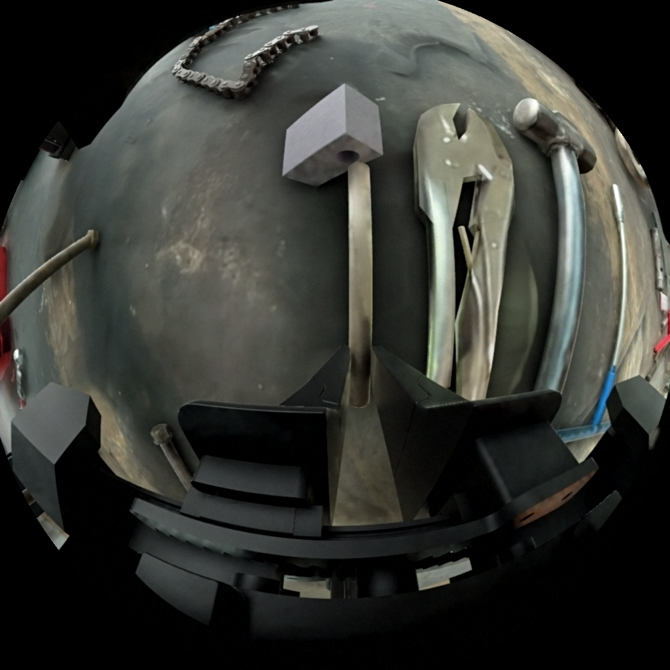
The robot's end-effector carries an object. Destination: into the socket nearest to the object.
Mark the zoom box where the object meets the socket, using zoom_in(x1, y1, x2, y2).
zoom_in(320, 140, 430, 250)
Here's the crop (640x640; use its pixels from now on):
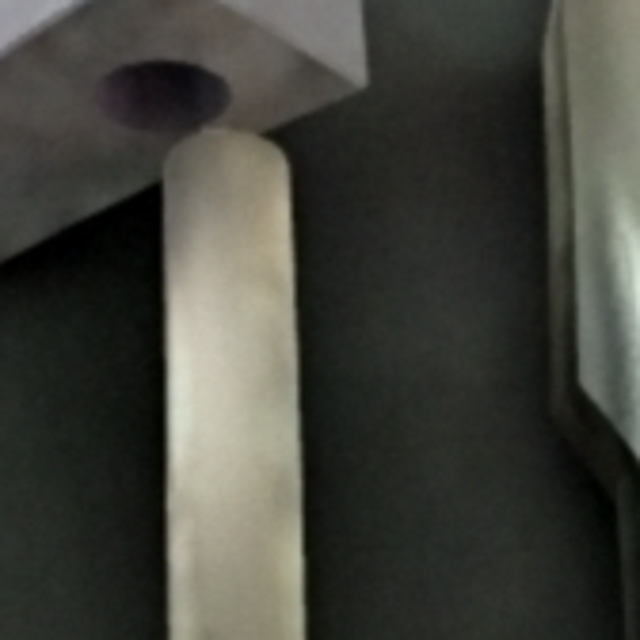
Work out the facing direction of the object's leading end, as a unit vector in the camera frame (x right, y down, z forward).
[0.00, -0.99, -0.15]
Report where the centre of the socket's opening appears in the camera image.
(161, 97)
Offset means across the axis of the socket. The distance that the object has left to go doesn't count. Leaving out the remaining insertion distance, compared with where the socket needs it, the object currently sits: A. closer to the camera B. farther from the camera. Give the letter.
B
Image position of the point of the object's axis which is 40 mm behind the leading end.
(236, 594)
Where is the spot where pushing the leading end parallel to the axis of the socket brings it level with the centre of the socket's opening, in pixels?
(224, 133)
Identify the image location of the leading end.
(225, 151)
